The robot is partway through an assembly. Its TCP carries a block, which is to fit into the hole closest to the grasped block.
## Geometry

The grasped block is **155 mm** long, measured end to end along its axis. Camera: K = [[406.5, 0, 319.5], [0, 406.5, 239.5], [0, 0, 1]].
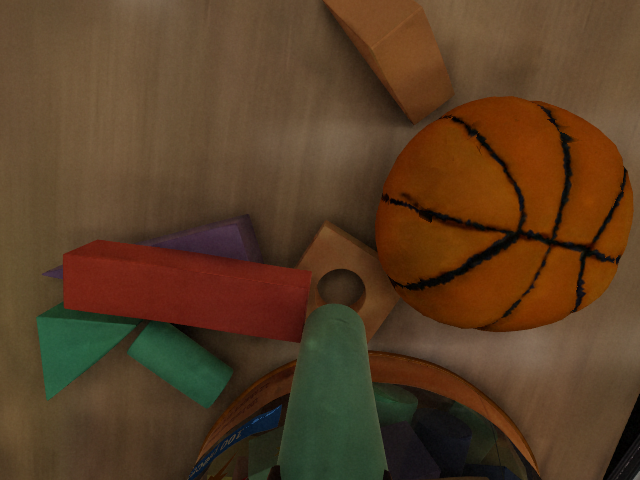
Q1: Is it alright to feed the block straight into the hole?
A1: No. Move the block 2.6 mm right and 2.3 mm closer to the camera. Then push it straight in.
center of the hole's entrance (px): (340, 294)
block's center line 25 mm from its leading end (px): (334, 352)
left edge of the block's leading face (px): (303, 330)
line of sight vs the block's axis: 26 degrees
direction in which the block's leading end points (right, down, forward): [0.04, -0.22, 0.97]
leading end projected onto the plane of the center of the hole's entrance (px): (336, 296)
